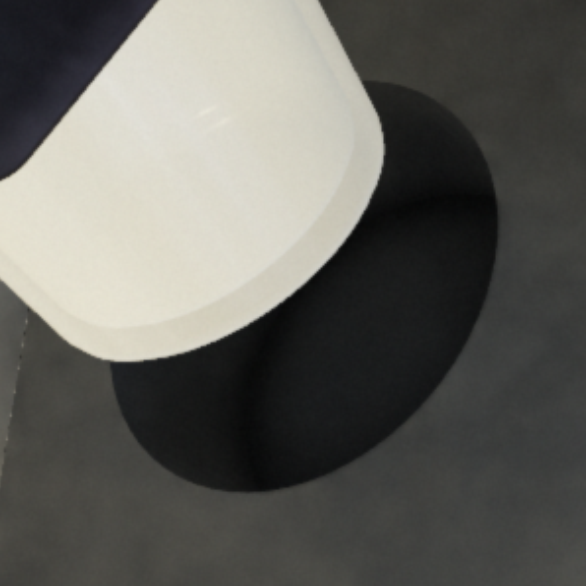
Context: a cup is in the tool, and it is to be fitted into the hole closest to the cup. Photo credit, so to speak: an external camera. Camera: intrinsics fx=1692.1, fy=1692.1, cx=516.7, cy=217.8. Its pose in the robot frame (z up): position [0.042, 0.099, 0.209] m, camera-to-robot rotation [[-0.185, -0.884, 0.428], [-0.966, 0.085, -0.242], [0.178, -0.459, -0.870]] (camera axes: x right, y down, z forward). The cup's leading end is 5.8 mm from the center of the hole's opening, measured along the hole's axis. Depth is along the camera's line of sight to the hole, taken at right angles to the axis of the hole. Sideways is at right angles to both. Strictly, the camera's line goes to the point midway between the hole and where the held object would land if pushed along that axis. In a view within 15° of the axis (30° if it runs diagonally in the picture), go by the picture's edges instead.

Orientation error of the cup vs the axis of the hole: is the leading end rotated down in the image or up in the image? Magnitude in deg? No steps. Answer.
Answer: 13° down

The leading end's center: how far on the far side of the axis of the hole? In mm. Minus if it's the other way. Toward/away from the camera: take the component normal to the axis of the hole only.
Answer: +4

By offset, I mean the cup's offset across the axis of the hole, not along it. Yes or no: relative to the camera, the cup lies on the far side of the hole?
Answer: Yes

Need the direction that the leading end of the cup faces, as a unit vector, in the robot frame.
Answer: [-0.47, -0.50, -0.73]

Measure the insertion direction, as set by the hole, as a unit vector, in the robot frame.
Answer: [-0.15, -0.57, -0.81]

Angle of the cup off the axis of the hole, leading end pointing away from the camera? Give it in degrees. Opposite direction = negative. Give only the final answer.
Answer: -15

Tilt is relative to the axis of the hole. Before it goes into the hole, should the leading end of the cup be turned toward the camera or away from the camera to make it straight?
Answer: away

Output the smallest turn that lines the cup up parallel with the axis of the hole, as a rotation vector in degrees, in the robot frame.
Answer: [-1, -16, 11]
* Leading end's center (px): (230, 232)
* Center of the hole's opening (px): (295, 275)
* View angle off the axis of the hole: 43°
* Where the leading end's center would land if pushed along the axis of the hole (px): (265, 260)
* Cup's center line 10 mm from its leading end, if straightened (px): (163, 179)
